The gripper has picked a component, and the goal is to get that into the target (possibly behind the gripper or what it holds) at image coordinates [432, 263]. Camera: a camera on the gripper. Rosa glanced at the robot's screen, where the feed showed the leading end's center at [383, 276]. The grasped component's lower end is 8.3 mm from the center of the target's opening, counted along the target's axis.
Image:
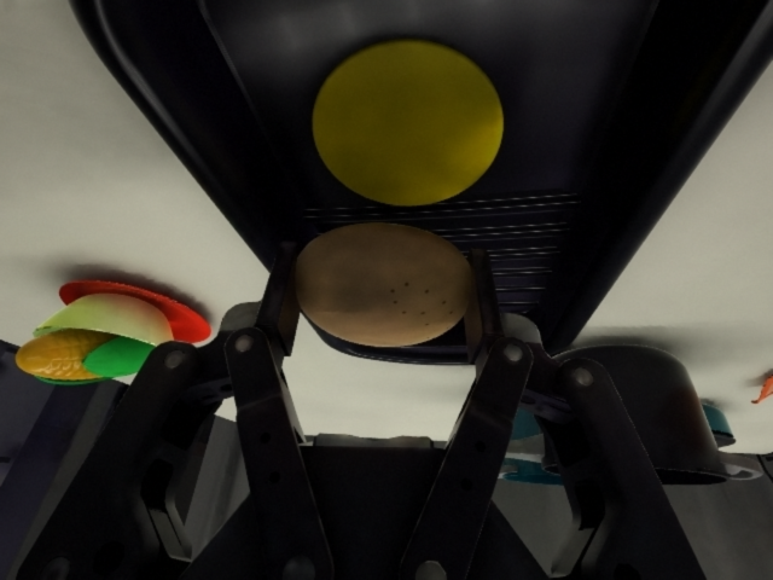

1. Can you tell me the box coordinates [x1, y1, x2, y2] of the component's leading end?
[297, 220, 470, 313]

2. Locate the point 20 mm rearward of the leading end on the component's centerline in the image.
[380, 322]

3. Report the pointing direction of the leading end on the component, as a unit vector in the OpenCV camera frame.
[0.05, -0.87, 0.49]

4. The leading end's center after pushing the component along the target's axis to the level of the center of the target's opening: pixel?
[385, 259]

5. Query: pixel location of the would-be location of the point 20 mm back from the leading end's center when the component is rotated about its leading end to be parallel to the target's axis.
[379, 321]

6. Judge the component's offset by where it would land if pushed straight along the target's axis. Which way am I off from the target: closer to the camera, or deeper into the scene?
Closer to the camera.

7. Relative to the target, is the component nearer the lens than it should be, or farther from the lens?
Nearer

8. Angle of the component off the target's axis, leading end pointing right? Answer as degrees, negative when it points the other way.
-2
